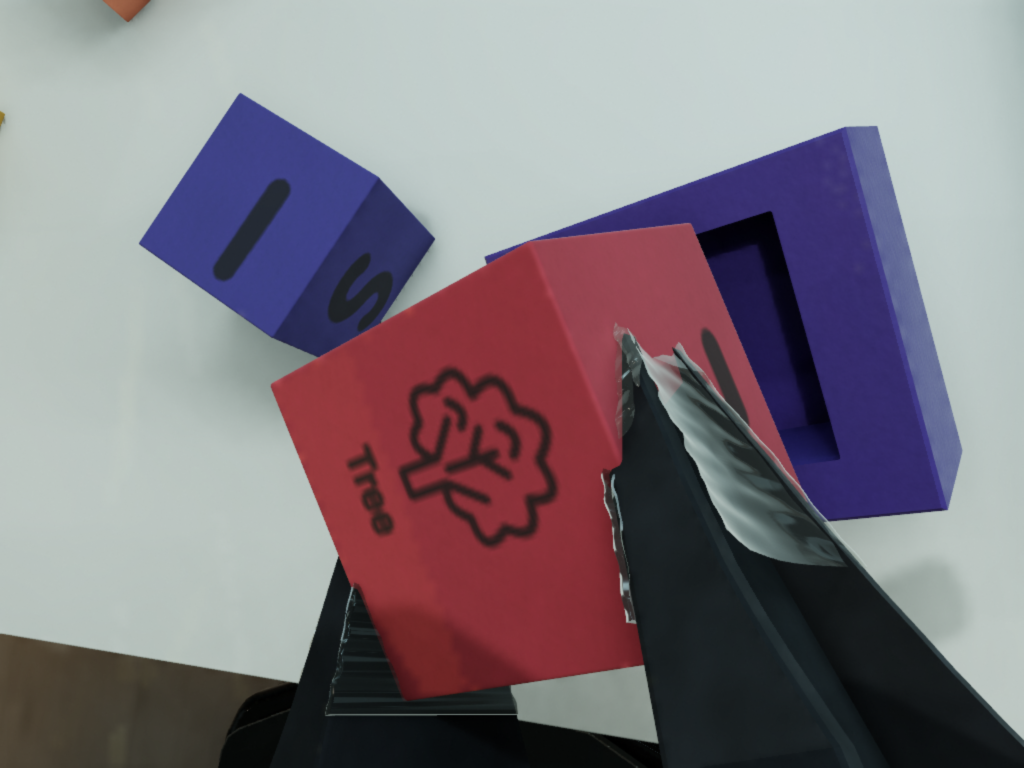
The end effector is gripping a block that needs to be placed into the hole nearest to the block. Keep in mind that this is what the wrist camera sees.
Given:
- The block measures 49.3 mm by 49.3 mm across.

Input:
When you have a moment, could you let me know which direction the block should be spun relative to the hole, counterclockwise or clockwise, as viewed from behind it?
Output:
Clockwise

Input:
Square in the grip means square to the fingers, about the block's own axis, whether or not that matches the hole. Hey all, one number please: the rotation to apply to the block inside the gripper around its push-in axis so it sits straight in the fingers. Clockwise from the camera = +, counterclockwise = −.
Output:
-6°

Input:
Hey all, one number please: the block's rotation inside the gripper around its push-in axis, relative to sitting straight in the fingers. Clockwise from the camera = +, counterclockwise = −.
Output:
6°

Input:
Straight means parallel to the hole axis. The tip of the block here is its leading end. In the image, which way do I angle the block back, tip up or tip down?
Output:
Tip up

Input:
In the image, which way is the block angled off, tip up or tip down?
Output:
Tip down

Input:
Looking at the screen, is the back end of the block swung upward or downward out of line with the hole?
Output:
upward
